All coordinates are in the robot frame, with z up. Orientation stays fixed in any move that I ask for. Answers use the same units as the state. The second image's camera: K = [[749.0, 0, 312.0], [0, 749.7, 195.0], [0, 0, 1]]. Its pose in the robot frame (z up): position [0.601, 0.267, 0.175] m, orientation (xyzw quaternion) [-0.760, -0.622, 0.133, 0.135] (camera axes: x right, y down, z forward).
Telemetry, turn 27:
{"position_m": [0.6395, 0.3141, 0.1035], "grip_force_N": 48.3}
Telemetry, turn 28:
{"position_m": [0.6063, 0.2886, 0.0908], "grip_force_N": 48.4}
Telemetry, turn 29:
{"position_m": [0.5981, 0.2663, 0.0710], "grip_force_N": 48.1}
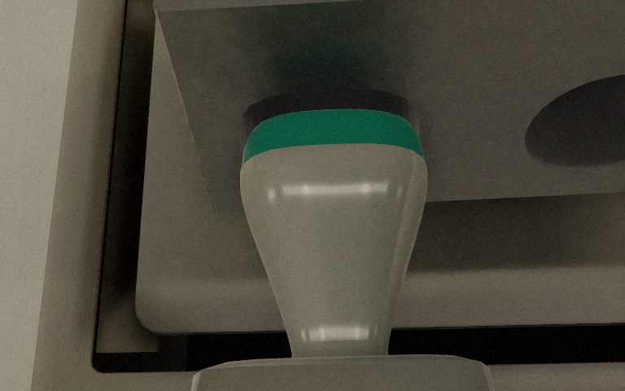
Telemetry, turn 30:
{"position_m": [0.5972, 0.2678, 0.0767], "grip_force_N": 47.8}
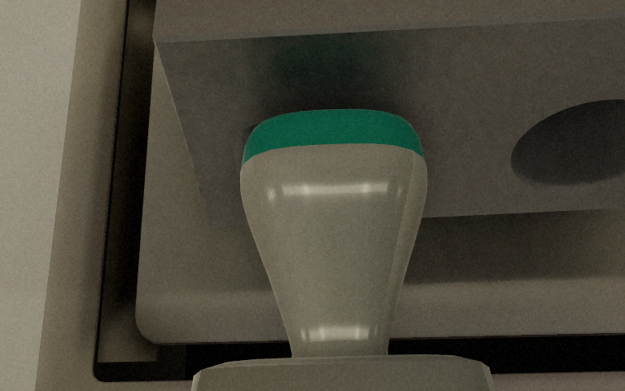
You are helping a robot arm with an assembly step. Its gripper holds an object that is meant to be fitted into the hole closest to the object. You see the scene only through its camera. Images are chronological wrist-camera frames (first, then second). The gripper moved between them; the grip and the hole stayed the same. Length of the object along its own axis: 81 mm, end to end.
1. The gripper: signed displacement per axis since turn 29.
[-0.0009, 0.0015, 0.0057]
